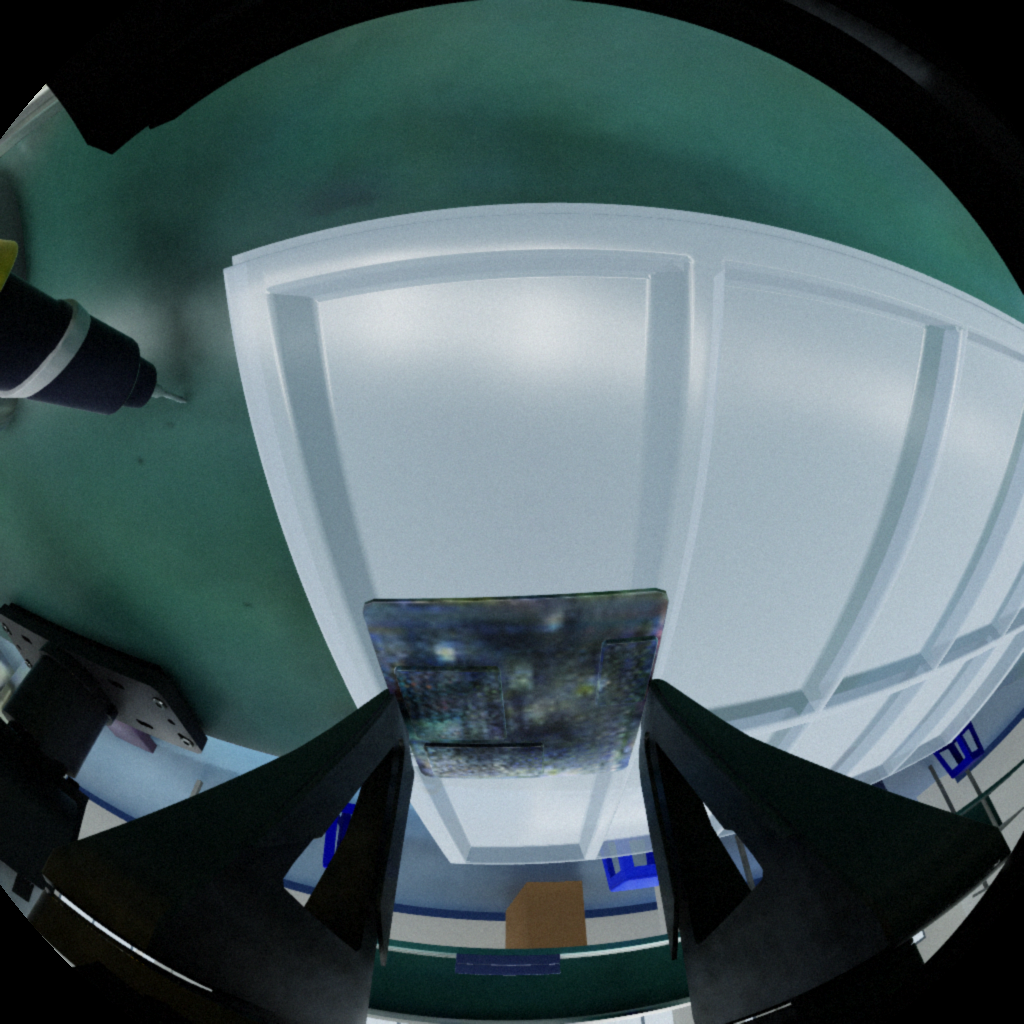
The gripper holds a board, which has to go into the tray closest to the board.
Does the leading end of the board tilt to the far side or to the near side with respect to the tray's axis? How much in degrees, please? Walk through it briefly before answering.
If it were straight, the board would be seen about 55° from end-on
It's seen about 53° from end-on
Its rear end leans 55 - 53 = 2° to the near side, so its leading end points to the far side
Answer: Far side, 2 deg
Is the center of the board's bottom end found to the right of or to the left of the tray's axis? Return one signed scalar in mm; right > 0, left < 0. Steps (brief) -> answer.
Leading end at (520, 707), tray at (498, 609)
Gap along the axis ≈ 29.6 mm
Pushed straight in, it lands at (518, 620)
Its miss has a component of 19.8 px right
Scale that way ≈ 3.67 px/mm
Offset = 19.8 / 3.67 = 5.4 mm
Answer: 5.4
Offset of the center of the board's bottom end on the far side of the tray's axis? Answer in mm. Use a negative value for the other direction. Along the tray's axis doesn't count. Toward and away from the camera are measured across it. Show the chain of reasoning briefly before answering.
Leading end at (520, 707), tray at (498, 609)
Gap along the axis ≈ 29.6 mm
Pushed straight in, it lands at (518, 620)
Its miss has a component of 10.9 px to the far side
Scale that way ≈ 2.66 px/mm
Offset = 10.9 / 2.66 = 4.1 mm
Answer: 4.1
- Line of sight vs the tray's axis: 42 deg
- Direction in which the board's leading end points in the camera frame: [0.00, -0.45, 0.89]
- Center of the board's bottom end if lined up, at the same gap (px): (496, 697)
